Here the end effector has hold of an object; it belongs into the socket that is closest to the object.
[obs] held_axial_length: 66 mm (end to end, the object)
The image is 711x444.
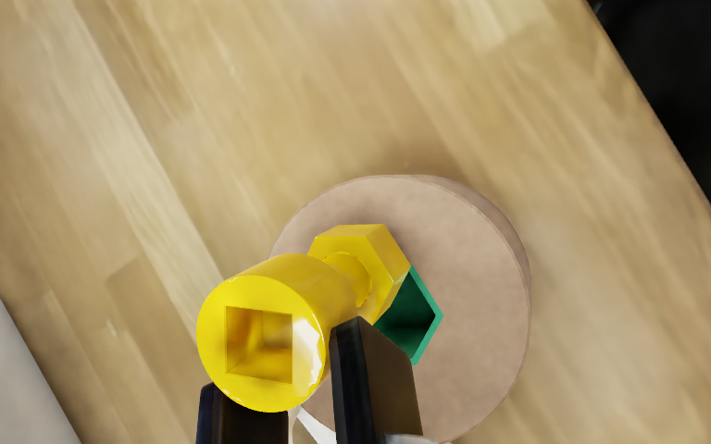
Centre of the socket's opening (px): (385, 314)
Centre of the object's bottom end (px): (364, 265)
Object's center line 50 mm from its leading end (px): (293, 319)
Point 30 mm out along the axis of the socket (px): (357, 341)
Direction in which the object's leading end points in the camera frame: [0.33, -0.17, 0.93]
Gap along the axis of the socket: 2.0 mm
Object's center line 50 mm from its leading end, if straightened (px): (303, 298)
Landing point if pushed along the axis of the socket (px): (366, 264)
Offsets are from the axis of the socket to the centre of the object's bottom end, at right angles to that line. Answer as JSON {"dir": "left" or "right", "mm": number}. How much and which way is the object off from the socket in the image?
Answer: {"dir": "left", "mm": 6.1}
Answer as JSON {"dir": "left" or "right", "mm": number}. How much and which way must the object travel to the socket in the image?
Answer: {"dir": "right", "mm": 6.1}
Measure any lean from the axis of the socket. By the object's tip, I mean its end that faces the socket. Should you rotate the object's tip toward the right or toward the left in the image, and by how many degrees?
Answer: Toward the left, 2.8°
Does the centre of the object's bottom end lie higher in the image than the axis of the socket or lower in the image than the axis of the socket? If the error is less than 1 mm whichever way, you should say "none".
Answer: Higher
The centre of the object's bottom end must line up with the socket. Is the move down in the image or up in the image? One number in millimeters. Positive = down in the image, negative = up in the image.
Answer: 14.9
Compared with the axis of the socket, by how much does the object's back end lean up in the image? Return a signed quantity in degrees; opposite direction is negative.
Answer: -5.6
